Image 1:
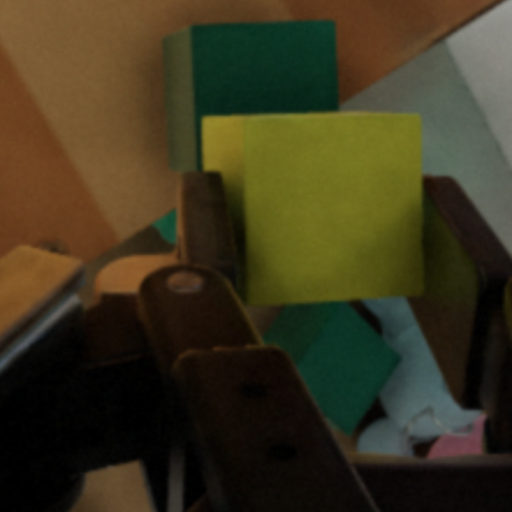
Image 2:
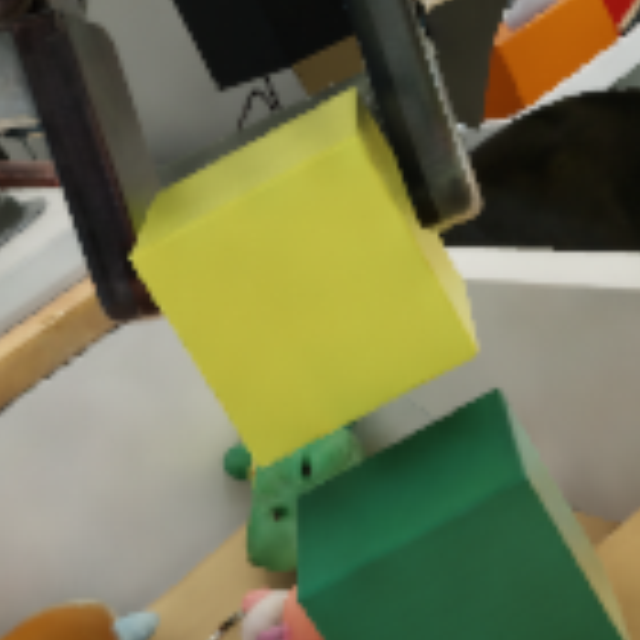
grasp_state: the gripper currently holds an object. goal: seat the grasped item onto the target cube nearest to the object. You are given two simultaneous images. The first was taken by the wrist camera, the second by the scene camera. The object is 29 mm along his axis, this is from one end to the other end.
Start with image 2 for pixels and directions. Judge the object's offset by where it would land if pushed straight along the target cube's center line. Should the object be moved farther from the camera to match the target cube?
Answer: No
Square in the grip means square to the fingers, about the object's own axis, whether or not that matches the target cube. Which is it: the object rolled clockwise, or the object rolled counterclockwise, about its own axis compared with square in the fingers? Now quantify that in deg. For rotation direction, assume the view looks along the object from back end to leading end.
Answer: Counterclockwise, 2°
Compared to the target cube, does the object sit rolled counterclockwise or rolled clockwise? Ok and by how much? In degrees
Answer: Clockwise, 1°
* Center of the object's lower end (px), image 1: (280, 192)
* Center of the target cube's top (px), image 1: (268, 97)
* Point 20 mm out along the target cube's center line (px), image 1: (302, 95)
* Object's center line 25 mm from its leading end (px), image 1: (326, 206)
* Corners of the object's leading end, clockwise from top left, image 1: (201, 116), (354, 111), (357, 265), (204, 275)
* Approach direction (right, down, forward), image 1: [-0.21, -0.02, 0.98]
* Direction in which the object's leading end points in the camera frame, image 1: [-0.20, -0.04, 0.98]
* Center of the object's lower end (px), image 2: (368, 373)
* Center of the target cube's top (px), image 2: (401, 486)
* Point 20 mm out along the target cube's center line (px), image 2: (314, 345)
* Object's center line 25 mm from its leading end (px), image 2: (266, 198)
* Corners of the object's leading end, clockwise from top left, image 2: (269, 388), (466, 284), (480, 356), (260, 471)
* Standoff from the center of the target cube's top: 8.3 mm
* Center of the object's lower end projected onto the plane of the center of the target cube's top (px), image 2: (401, 427)
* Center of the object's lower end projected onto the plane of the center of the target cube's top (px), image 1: (267, 189)
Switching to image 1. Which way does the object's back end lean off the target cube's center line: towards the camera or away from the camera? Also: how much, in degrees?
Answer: Towards, 1°
